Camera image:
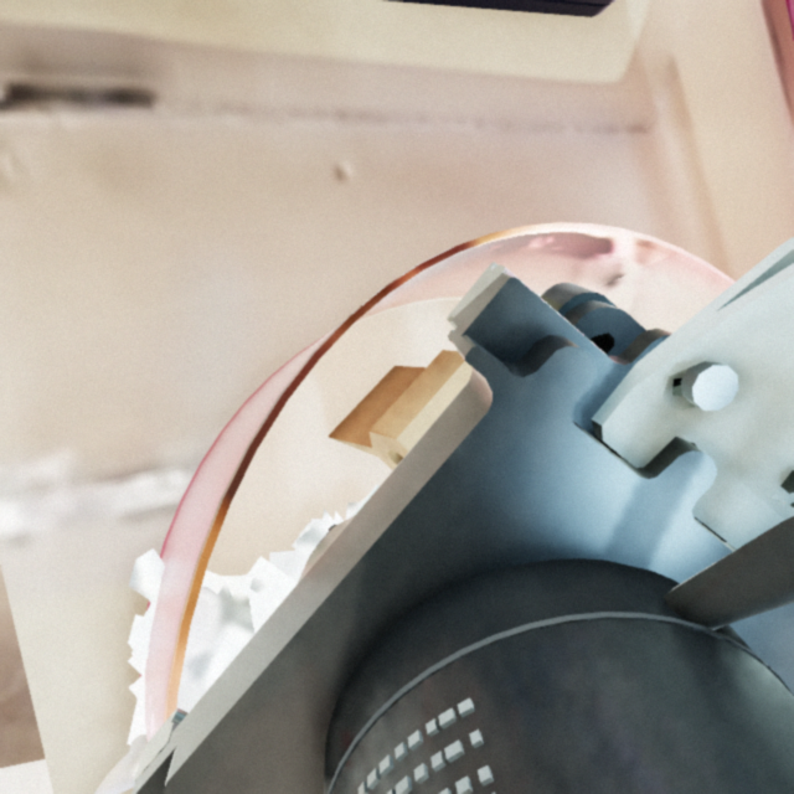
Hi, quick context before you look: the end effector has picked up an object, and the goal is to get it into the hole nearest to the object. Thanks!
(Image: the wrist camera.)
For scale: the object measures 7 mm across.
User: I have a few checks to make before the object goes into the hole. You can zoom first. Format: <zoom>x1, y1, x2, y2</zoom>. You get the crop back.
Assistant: <zoom>320, 390, 450, 520</zoom>
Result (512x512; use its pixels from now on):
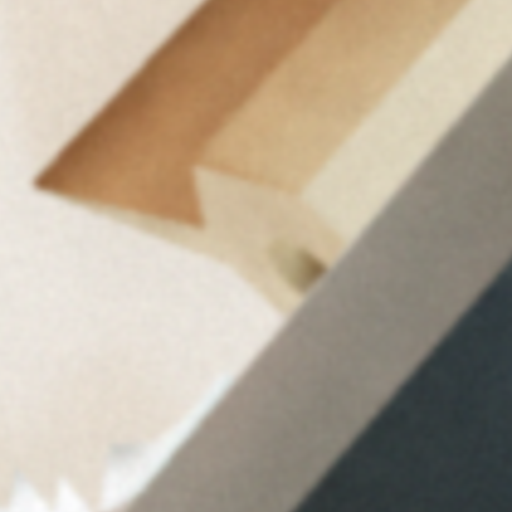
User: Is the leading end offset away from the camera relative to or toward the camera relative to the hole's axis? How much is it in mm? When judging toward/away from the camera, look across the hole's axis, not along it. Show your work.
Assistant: Leading end at x=230, y=378, hole at x=310, y=279
Gap along the axis ≈ 11.5 mm
Pushed straight in, it lands at x=318, y=276
Its miss has a component of 7.1 px toward the camera
Scale that way ≈ 4.12 px/mm
Offset = 7.1 / 4.12 = 1.7 mm
Answer: toward, 1.7 mm
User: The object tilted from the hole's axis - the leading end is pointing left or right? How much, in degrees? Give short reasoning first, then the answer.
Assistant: Leading end at x=230, y=378
10 mm back along its center line: x=169, y=484
If it were straight, that would be at x=150, y=471
The difference has a component of 22.5 px right
At about 12.76 px/mm, that's 22.5 / 12.76 = 1.8 mm
Its back end leans asin(1.8 / 10) = 10° that way, so its leading end points left
Answer: left, 10 degrees
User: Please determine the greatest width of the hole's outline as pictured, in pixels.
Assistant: 113 px
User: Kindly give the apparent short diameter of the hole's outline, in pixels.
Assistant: 38 px
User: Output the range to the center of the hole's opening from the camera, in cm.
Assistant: 20.3 cm
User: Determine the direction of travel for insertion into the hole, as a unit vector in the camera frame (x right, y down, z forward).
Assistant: [0.62, -0.67, 0.41]
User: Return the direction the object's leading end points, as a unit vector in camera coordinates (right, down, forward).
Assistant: [0.47, -0.77, 0.43]
